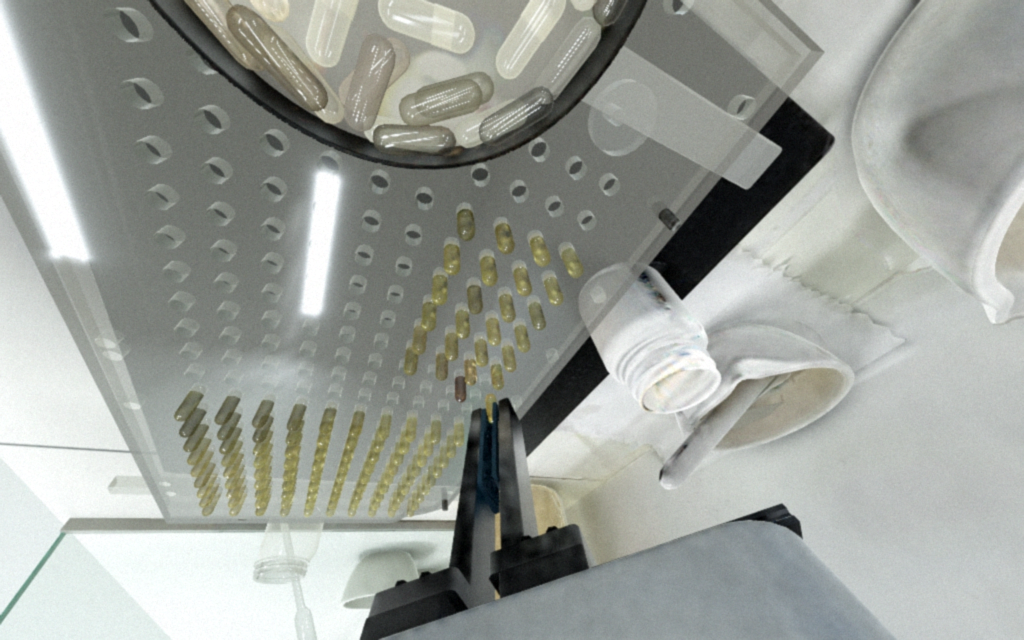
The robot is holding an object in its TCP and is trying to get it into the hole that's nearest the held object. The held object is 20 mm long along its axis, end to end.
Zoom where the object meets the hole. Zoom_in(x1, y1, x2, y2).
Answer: zoom_in(440, 340, 540, 440)
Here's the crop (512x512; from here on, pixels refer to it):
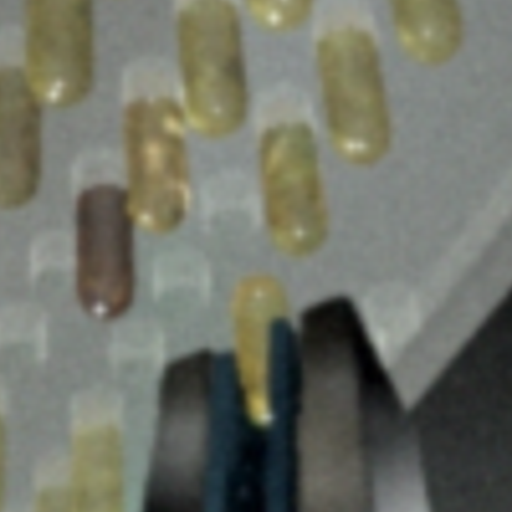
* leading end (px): (256, 281)
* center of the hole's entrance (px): (232, 225)
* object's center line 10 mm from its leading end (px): (265, 350)
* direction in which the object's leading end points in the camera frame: [-0.15, -0.55, 0.82]
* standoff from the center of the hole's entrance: 0.64 cm
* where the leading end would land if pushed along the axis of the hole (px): (251, 235)
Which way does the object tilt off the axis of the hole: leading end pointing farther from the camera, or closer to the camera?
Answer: farther
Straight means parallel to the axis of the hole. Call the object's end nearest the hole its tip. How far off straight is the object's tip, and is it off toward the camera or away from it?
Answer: 9°, away from the camera
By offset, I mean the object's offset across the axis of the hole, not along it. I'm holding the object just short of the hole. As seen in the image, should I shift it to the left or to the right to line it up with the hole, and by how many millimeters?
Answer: To the left, 2.0 mm
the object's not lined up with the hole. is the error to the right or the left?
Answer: to the right
